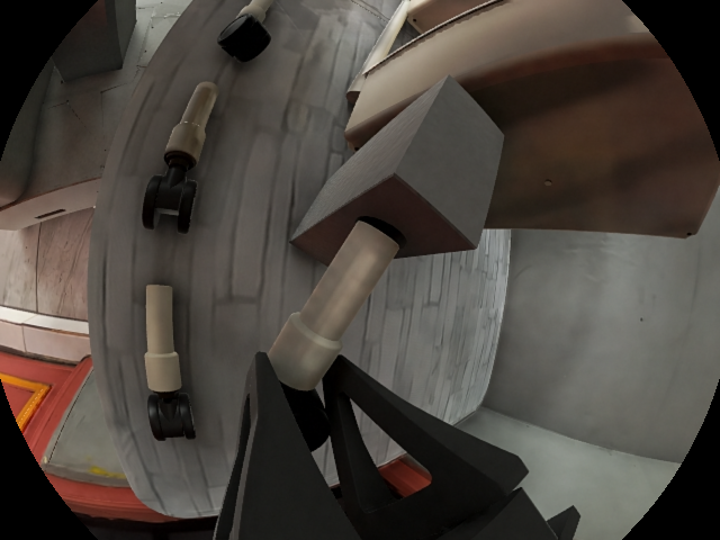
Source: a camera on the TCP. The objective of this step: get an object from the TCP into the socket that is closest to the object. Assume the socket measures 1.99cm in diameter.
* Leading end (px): (379, 233)
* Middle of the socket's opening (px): (380, 233)
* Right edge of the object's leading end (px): (400, 247)
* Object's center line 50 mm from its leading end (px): (298, 359)
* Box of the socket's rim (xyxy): [355, 216, 407, 248]
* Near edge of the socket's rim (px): (386, 222)
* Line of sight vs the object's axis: 83 deg
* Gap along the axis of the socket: 3.6 mm
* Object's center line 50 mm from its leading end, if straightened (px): (305, 380)
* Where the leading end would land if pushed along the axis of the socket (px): (383, 224)

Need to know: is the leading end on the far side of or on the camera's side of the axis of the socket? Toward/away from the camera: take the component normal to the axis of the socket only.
Camera's side

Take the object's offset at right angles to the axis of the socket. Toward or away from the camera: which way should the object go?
Away from the camera

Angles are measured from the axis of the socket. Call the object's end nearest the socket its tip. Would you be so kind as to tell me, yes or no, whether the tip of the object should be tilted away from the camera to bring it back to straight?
Yes

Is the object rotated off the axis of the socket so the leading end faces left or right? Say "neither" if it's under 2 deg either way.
Right

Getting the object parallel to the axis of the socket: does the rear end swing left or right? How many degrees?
Right, 6 deg
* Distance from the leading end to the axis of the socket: 7.5 mm
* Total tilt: 17 deg
